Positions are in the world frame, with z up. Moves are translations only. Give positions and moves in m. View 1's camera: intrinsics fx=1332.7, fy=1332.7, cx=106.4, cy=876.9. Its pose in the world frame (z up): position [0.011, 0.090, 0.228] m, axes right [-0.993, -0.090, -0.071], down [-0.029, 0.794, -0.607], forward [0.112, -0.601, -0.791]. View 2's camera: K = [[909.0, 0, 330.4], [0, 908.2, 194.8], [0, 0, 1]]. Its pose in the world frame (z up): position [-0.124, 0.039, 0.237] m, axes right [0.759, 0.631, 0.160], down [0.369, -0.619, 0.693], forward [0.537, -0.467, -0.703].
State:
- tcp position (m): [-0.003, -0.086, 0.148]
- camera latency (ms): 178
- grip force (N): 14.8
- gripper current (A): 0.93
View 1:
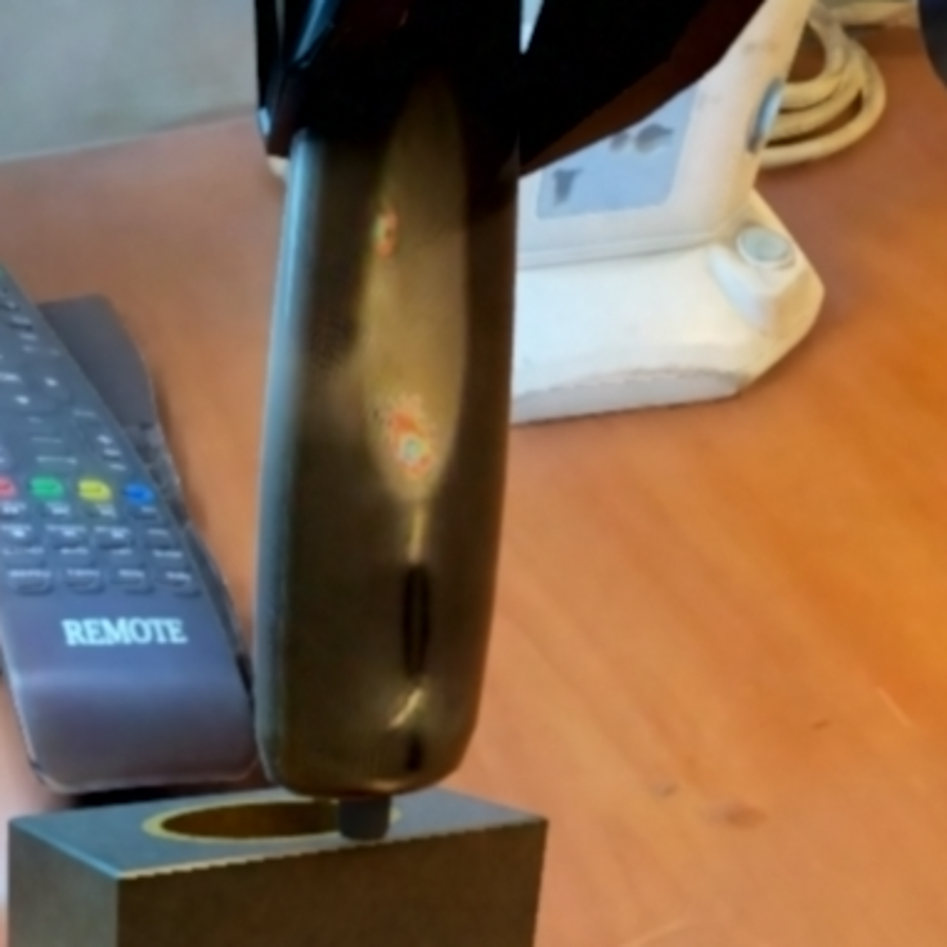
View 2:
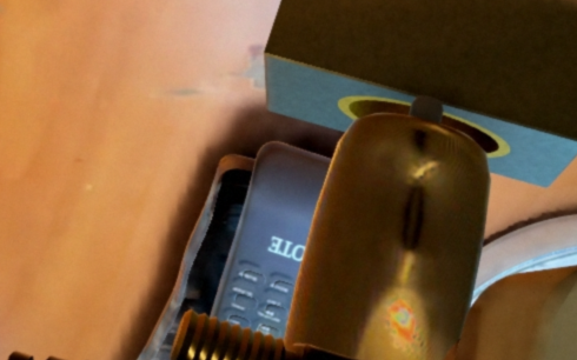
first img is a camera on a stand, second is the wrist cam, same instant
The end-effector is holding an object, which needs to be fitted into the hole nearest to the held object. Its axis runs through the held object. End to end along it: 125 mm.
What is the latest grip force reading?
14.8 N
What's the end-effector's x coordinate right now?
-0.003
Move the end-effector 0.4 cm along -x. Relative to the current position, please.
[-0.004, 0.000, 0.000]
